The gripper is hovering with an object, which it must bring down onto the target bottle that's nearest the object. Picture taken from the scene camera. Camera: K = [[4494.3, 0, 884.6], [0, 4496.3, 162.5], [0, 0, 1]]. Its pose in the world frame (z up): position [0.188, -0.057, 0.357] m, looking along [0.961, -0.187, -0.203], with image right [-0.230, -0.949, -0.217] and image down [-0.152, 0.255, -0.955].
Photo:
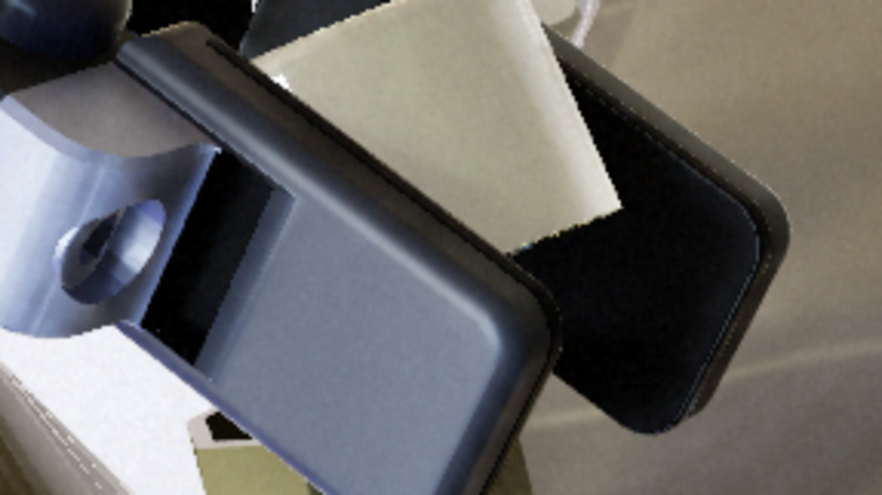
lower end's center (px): x=432, y=286
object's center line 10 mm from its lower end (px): x=380, y=163
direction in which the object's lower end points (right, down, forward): [0.39, 0.92, 0.00]
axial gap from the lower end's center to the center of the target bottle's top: 7.1 mm
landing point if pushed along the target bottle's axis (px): x=454, y=376
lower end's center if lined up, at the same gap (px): x=318, y=304
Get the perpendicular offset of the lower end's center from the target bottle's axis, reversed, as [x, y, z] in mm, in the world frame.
[4.5, 8.3, 0.0]
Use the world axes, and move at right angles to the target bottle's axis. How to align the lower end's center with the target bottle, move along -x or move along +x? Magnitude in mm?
4.5 mm +x
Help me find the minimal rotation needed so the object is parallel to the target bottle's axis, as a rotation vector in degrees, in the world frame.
[8, -13, 0]
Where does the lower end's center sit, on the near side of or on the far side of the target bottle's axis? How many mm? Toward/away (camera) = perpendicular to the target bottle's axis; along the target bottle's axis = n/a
3.9 mm to the near side
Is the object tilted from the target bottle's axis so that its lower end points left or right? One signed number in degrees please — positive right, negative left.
+8.6
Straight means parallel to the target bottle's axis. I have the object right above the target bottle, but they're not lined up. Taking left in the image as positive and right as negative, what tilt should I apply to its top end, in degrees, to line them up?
-8.6°
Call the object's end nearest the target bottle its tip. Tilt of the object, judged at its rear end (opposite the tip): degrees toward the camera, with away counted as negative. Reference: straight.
-12.9°
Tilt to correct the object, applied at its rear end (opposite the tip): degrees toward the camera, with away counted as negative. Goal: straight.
12.9°
